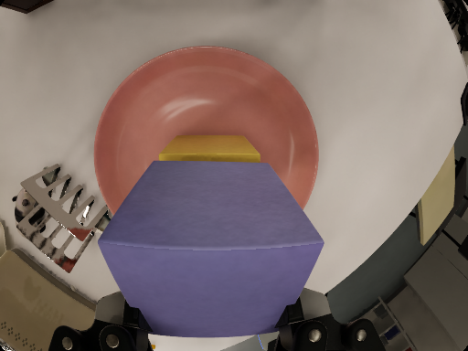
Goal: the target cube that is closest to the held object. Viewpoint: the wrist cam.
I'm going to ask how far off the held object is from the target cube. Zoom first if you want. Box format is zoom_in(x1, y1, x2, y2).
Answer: zoom_in(90, 50, 380, 340)
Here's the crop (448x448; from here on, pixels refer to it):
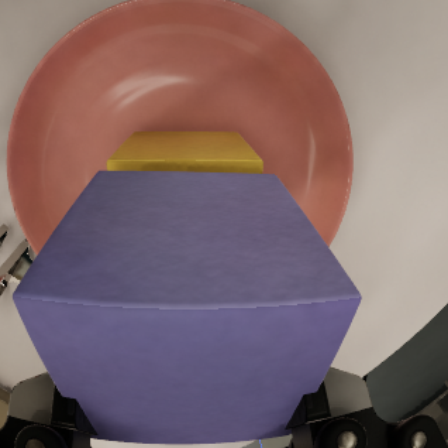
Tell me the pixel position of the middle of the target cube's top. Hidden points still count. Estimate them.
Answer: (185, 233)
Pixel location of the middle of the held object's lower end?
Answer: (186, 248)
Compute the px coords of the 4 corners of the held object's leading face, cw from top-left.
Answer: (97, 169), (276, 173), (256, 304), (115, 304)
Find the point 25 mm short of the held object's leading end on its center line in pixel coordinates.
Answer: (186, 295)
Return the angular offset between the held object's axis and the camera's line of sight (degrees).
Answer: 34
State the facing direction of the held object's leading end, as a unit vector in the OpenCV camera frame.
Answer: [-0.10, -0.40, 0.91]
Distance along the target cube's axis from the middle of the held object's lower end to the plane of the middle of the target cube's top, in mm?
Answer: 12.8 mm
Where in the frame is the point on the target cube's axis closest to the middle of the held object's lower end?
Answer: (185, 249)
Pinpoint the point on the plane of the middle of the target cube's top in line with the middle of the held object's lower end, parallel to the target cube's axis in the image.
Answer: (185, 231)
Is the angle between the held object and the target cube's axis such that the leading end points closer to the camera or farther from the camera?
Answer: closer
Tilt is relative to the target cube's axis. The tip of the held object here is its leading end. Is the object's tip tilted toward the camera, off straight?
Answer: Yes.
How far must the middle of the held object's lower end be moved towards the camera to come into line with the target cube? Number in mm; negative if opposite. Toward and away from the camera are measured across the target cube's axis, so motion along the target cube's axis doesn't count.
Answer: -0.8
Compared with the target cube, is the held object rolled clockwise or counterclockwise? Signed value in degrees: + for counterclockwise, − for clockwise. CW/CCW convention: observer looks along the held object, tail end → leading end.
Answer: -1
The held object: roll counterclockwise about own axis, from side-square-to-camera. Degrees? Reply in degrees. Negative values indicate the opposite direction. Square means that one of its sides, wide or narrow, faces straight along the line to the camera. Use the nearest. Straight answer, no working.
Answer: 0
